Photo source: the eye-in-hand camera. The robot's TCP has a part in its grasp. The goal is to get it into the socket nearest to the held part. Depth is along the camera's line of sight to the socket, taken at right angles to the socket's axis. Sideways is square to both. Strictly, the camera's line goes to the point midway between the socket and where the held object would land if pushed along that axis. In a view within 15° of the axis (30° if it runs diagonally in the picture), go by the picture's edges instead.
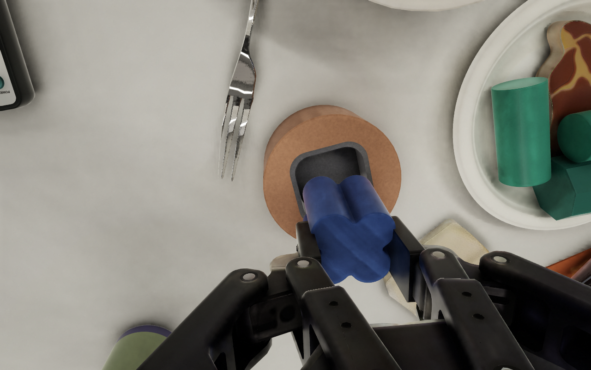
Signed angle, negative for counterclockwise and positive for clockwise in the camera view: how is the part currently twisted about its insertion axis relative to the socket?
14°

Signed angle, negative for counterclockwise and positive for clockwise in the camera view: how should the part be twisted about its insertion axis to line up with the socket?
-14°

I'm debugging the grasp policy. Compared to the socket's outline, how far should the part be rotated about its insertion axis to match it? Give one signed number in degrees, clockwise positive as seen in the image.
-14°

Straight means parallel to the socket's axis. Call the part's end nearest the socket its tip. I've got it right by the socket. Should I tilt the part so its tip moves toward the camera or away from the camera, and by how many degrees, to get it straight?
Tip away from the camera, 6°

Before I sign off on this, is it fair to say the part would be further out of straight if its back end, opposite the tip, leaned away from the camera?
Yes

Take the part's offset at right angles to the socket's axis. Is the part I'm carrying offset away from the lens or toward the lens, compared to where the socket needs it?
It's offset away from the lens.

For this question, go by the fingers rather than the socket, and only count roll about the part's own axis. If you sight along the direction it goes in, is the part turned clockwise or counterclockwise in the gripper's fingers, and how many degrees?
Clockwise, 2 degrees
